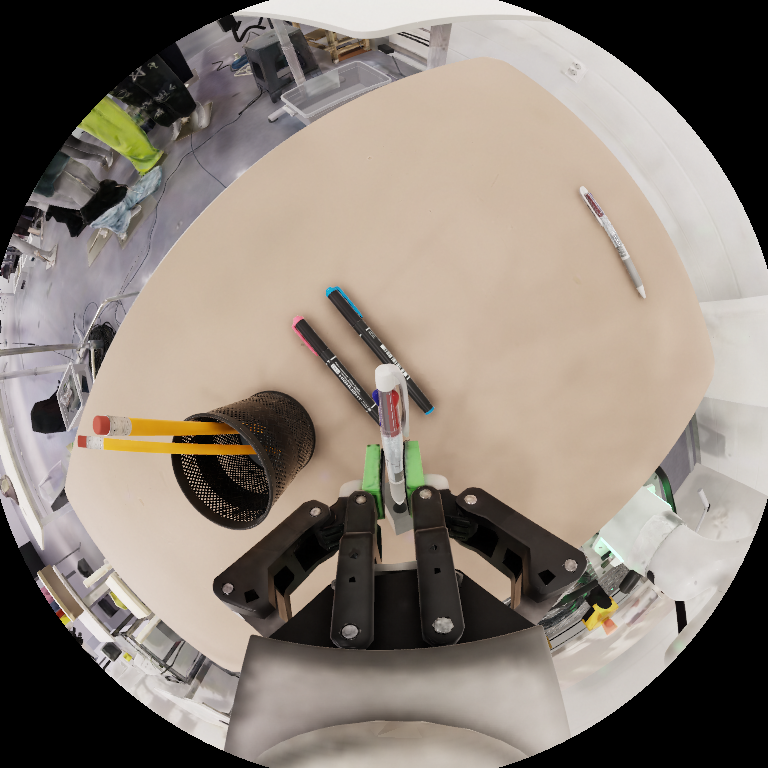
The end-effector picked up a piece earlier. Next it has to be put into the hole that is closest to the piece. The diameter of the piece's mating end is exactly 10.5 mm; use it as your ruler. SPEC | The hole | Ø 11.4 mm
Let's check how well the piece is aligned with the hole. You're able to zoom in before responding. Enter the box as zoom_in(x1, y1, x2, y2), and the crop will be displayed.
zoom_in(350, 430, 450, 530)
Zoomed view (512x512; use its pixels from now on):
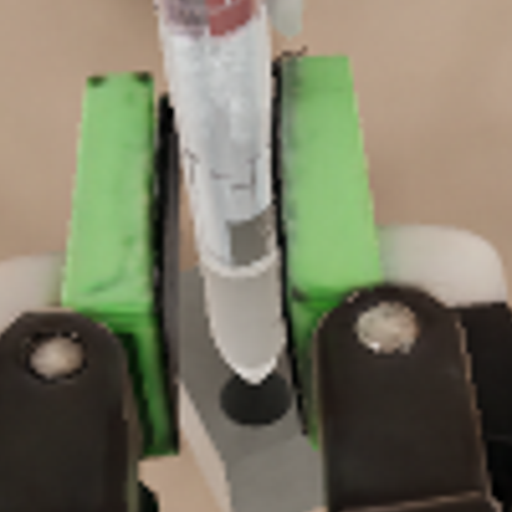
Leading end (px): [255, 373]
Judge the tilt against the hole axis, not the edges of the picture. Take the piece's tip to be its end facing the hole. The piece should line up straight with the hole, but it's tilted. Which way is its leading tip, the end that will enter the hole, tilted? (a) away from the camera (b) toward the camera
a
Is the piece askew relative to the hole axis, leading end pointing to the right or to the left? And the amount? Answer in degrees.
0 deg
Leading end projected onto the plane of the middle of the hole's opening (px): [256, 381]
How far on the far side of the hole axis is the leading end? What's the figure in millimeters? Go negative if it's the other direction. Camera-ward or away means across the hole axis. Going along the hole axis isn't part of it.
3.1
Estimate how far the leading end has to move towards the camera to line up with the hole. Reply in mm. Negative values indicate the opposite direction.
3.1
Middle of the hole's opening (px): [255, 397]
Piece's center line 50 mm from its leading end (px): [239, 240]
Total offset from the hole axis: 3.2 mm
